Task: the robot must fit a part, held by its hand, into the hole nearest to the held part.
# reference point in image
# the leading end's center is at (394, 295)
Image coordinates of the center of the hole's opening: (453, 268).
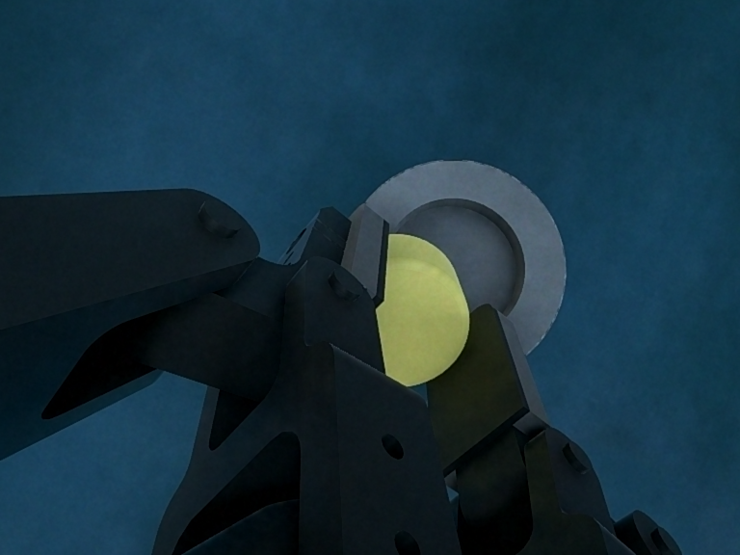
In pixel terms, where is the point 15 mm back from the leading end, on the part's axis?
(397, 323)
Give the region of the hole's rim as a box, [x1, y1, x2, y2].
[382, 198, 525, 339]
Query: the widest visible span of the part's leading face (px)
129 px
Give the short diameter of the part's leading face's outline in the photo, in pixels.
118 px
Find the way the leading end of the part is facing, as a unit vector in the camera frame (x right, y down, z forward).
[0.00, -0.37, 0.93]
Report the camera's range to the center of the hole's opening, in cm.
14.1 cm
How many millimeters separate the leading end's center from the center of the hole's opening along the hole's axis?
Hard to tell when looking along the axis: roughly 0 to 12 mm. A look from the side would help.
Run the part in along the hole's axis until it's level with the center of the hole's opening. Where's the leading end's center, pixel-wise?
(394, 297)
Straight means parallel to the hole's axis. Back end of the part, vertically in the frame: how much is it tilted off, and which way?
26.3°, down
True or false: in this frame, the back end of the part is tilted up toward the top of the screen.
False
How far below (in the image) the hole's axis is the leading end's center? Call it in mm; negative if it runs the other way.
7.6
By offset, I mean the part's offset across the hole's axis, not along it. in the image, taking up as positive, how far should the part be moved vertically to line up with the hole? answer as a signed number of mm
+7.6 mm
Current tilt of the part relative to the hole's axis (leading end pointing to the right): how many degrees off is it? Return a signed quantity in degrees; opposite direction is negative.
-2.5
